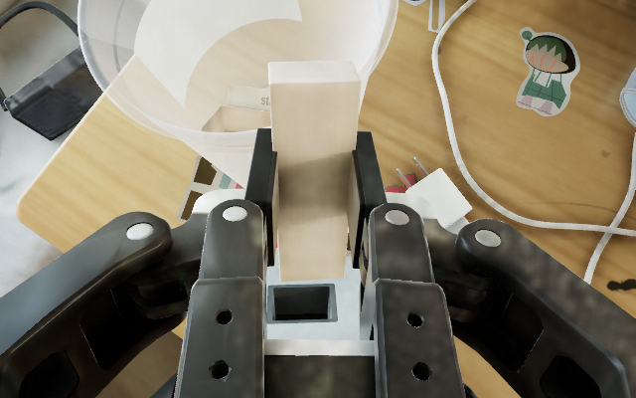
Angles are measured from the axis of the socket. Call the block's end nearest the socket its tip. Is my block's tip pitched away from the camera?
No.
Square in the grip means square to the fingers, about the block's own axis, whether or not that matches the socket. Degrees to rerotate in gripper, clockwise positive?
+5.4°
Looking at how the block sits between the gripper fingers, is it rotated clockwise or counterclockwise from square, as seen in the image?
Counterclockwise
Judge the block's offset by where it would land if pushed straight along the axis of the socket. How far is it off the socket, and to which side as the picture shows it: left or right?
3 mm to the right
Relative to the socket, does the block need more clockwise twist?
Yes.
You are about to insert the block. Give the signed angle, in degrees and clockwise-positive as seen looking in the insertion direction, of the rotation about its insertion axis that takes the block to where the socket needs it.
+3.3°
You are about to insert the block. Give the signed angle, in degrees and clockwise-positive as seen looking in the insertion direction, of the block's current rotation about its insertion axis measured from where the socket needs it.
-3.3°
